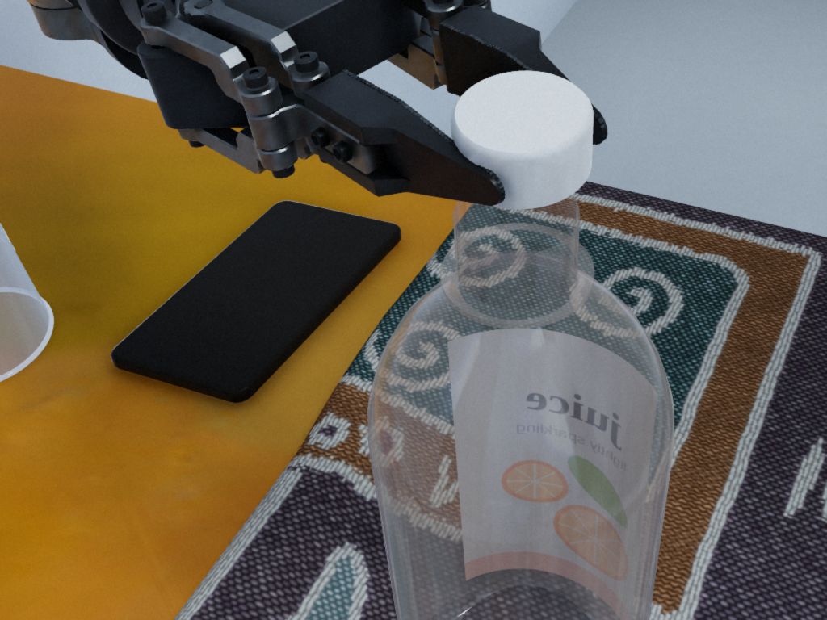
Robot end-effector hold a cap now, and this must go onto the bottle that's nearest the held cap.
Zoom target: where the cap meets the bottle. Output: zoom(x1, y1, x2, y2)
zoom(360, 80, 670, 390)
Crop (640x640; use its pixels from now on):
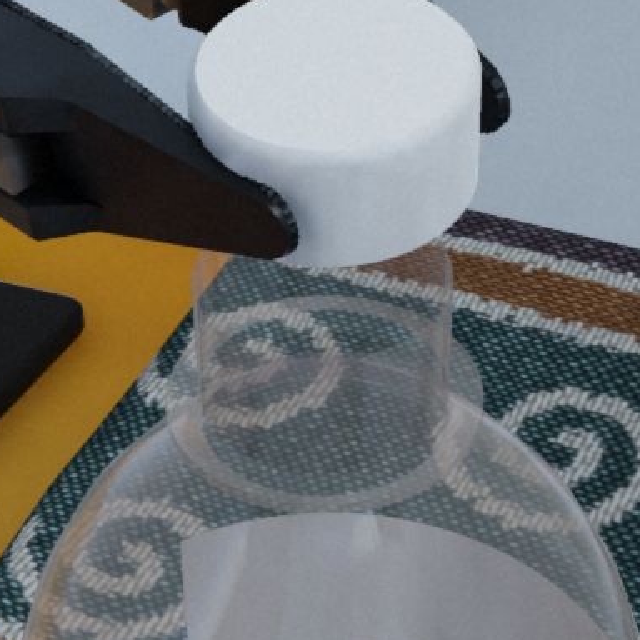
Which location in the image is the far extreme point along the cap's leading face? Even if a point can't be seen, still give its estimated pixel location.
(333, 83)
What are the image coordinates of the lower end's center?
(335, 171)
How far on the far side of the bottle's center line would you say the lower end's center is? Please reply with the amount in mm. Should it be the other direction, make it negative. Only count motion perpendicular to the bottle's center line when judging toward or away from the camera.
14.6
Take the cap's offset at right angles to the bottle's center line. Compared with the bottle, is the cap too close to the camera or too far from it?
Too far
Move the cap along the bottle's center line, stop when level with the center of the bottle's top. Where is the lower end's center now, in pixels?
(337, 308)
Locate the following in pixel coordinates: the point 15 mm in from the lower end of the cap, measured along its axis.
(332, 65)
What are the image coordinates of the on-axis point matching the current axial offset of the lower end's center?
(318, 249)
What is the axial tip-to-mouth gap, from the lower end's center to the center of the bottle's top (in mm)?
20.2 mm
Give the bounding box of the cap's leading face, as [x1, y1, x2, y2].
[194, 83, 478, 267]
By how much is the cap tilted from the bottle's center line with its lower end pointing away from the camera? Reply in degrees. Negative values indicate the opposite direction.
5
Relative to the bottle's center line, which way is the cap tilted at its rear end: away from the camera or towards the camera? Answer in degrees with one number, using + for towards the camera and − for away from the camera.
5
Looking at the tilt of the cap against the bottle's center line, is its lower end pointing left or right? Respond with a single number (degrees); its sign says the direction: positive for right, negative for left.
1
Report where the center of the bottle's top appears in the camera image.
(321, 388)
